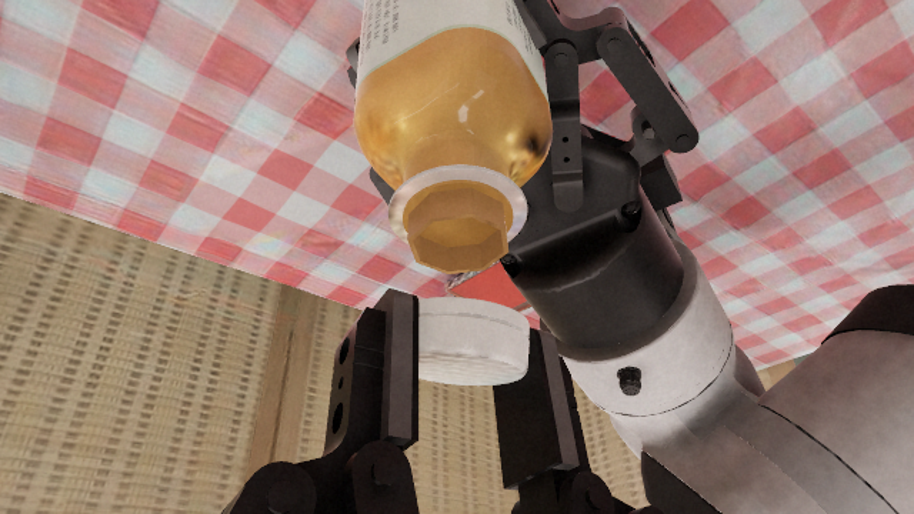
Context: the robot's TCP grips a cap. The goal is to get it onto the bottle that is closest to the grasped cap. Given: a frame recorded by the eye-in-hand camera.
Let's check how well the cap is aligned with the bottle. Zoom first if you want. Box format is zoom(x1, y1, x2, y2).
zoom(310, 170, 560, 420)
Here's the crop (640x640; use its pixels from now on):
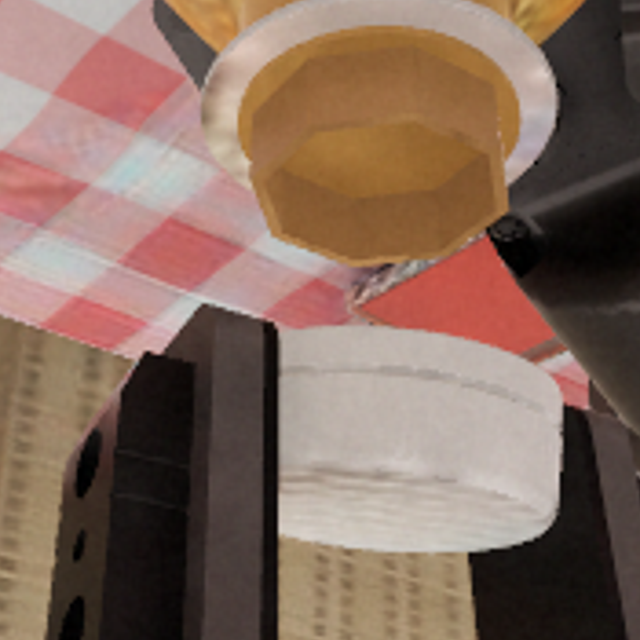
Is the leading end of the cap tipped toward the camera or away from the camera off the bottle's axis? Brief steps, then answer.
If it were straight, the cap would be seen about 61° from end-on
It's seen about 71° from end-on
Its back end leans 71 - 61 = 10° away from the camera, so its leading end points toward the camera
Answer: toward
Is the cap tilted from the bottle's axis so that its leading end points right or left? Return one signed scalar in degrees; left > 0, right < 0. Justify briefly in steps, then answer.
Leading end at (389, 387)
10 mm back along its center line: (381, 482)
If it were straight, that would be at (392, 476)
The difference has a component of 11.2 px left
At about 9.95 px/mm, that's 11.2 / 9.95 = 1.1 mm
Its back end leans asin(1.1 / 10) = 6° that way, so its leading end points right
Answer: -6
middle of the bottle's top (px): (381, 196)
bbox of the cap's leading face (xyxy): [219, 324, 560, 439]
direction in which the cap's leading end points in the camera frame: [0.08, -0.90, 0.43]
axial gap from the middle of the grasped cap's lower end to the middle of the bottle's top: 24.5 mm
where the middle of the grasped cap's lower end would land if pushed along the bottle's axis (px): (382, 198)
